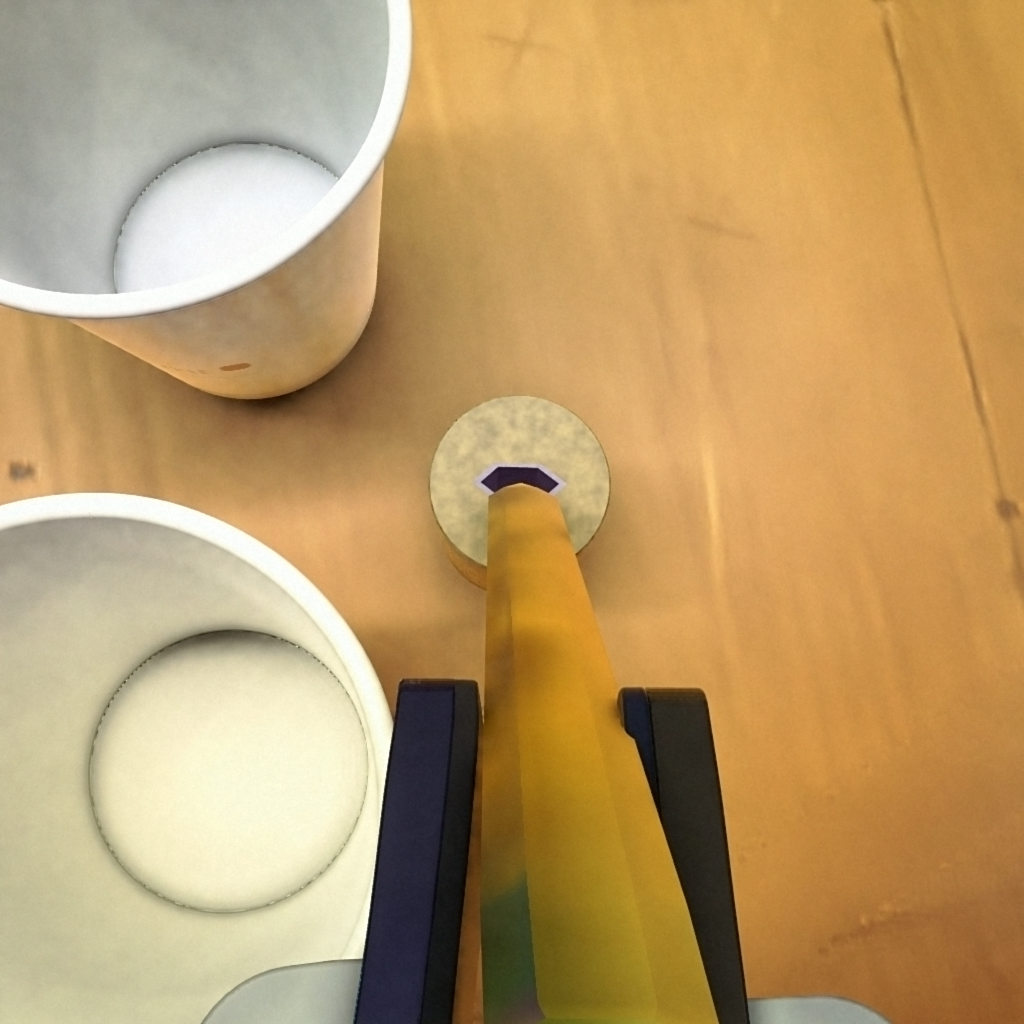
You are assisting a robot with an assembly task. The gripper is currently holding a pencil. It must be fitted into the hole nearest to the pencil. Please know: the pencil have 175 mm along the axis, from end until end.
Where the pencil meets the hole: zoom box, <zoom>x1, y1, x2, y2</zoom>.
<zoom>440, 350, 640, 550</zoom>
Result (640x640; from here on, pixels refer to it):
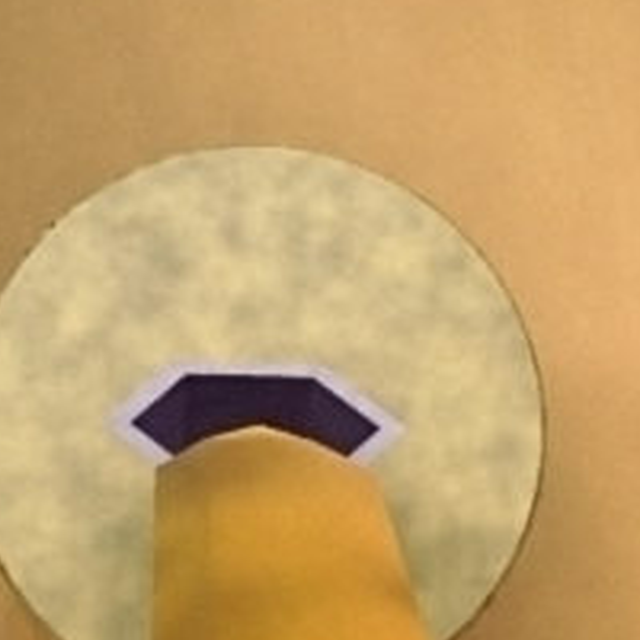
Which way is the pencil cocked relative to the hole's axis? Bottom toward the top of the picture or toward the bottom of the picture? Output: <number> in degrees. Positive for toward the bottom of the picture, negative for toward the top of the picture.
-19
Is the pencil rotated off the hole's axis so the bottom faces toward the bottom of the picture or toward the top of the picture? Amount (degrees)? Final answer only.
up, 19 degrees
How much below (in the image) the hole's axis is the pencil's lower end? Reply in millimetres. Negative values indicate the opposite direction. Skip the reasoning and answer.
0.2
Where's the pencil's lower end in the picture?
(259, 428)
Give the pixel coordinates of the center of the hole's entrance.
(255, 426)
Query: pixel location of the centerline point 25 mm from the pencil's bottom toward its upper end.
(269, 500)
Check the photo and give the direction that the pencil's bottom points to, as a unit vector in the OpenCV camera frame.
[-0.02, -0.18, 0.98]
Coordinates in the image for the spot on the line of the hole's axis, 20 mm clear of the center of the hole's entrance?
(265, 364)
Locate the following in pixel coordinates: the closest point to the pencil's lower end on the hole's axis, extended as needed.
(255, 425)
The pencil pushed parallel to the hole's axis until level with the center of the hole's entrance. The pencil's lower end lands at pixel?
(258, 430)
